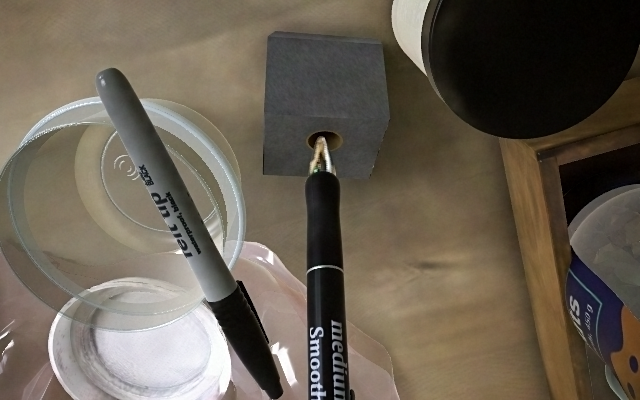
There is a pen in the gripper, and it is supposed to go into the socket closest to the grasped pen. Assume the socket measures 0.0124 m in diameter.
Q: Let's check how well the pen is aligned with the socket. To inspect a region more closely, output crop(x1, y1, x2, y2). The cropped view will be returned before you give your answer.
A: crop(210, 70, 430, 290)
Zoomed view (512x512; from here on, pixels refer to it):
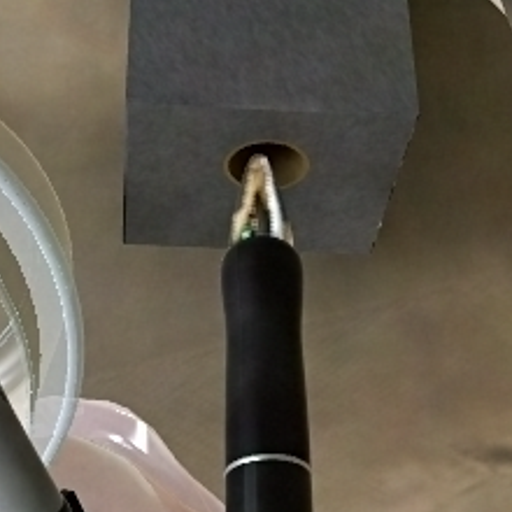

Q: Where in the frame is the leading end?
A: (258, 159)

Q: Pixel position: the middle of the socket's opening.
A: (266, 166)

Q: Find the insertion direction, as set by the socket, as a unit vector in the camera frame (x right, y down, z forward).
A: [-0.02, -0.86, 0.50]

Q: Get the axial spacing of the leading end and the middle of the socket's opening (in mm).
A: 8.2

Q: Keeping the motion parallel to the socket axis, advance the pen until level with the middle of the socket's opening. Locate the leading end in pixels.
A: (257, 116)

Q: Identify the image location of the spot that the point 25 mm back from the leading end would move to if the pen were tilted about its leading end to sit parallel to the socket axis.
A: (261, 302)

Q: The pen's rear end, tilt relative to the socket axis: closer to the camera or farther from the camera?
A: Closer

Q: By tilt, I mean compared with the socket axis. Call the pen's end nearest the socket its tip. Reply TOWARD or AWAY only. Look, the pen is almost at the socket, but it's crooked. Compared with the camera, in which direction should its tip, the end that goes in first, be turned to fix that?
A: TOWARD

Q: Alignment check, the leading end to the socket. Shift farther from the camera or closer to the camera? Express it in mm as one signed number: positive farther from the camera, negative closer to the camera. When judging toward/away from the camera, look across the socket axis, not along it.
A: +12.9

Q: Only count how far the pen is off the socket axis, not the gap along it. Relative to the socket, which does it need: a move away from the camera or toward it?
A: away

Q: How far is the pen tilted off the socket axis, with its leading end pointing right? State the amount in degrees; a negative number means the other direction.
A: 0
